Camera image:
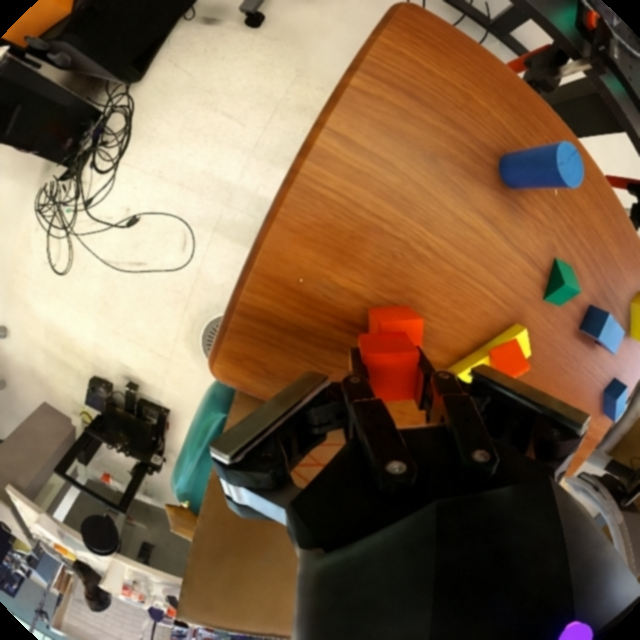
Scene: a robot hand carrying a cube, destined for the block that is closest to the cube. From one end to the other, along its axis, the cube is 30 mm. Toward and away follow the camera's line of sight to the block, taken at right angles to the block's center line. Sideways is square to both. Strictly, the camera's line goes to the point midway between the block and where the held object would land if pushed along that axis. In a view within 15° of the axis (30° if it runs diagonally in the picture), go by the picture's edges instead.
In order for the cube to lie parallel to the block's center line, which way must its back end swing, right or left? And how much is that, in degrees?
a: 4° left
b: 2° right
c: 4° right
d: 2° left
c
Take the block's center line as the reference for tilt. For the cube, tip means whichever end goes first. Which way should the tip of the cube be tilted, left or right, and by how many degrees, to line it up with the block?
Left, 4 degrees
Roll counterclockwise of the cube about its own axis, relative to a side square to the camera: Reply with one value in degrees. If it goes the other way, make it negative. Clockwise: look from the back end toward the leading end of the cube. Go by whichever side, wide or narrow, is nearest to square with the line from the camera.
-19
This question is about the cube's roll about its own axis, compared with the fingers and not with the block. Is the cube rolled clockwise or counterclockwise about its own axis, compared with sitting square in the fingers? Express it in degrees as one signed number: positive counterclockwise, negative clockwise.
+2
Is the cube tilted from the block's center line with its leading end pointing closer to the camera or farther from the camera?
Farther
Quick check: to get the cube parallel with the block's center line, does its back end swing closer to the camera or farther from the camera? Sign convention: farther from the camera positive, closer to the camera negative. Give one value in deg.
+5
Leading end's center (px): (382, 354)
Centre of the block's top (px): (401, 343)
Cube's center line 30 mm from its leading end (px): (390, 378)
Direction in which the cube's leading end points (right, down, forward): [0.04, -0.30, 0.95]
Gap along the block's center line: 3.0 mm
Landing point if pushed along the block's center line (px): (380, 352)
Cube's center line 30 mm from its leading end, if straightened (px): (396, 379)
